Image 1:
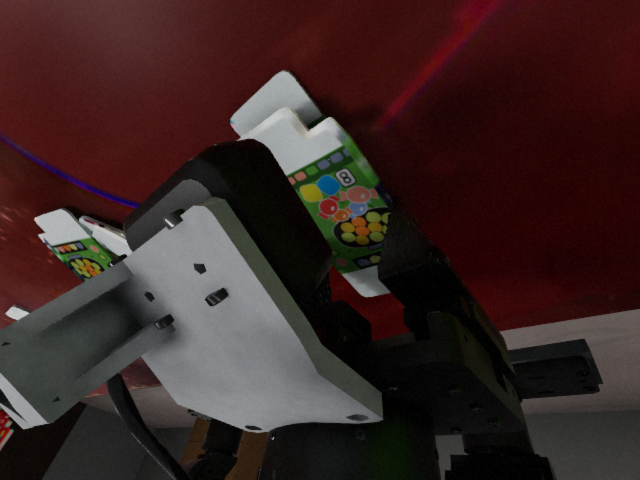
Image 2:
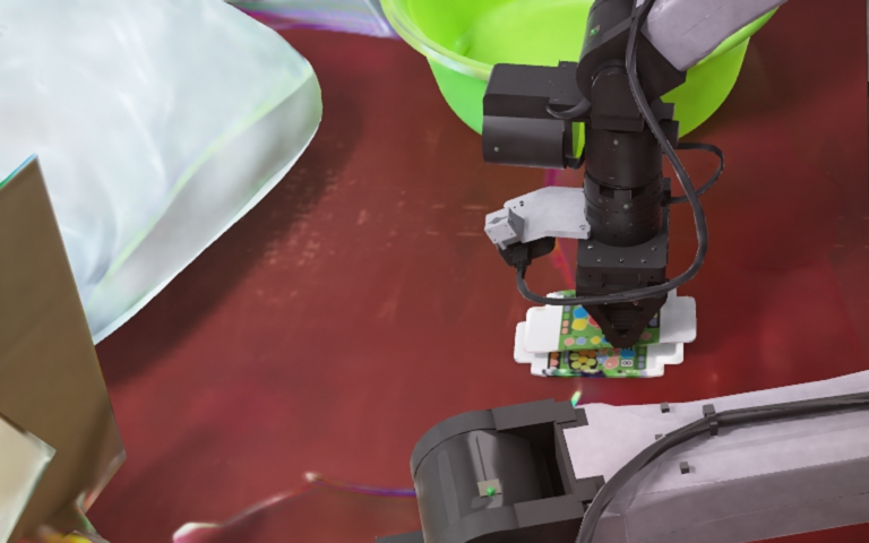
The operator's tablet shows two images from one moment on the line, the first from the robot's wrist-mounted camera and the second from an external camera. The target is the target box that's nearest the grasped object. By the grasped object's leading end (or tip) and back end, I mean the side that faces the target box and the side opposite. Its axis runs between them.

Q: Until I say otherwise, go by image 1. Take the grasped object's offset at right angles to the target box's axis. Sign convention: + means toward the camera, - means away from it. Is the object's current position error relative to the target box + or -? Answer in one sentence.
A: The error is +.
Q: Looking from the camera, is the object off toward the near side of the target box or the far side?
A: Near side
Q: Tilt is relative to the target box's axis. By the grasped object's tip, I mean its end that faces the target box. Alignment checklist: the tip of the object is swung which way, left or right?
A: right
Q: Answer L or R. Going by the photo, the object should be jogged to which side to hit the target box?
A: L
